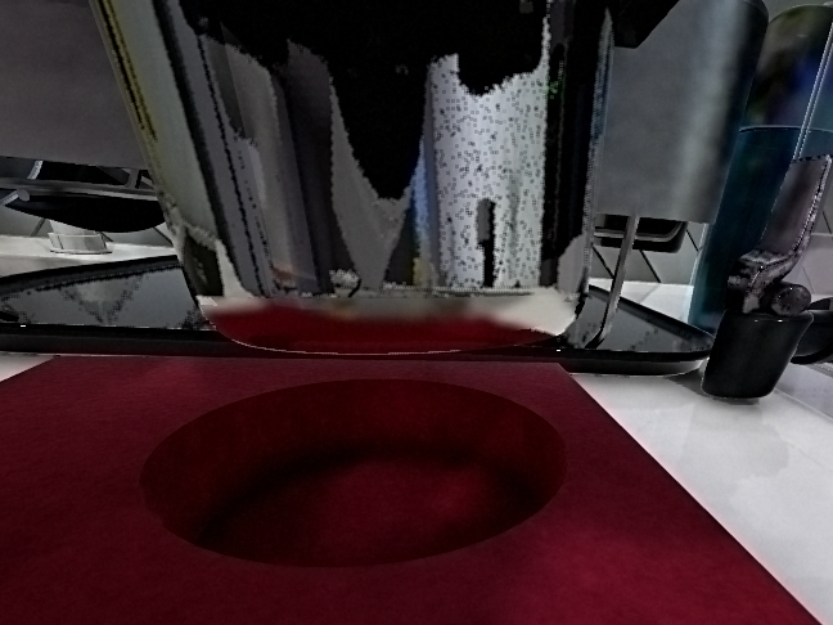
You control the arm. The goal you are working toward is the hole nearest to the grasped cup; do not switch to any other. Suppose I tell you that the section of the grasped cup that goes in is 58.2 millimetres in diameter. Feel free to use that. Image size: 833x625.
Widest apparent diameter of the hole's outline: 429 px
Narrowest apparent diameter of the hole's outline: 187 px
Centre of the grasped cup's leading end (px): (410, 333)
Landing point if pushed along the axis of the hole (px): (414, 421)
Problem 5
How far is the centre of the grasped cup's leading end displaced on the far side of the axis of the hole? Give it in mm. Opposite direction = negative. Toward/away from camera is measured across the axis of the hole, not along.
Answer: 7
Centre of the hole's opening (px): (378, 439)
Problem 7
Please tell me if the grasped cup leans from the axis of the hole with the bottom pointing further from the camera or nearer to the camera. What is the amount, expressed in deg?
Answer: Nearer, 6.7°
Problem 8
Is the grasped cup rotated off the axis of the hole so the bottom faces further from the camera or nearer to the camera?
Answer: Nearer
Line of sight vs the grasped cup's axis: 83.8°
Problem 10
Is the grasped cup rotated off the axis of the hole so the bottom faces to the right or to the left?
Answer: Right
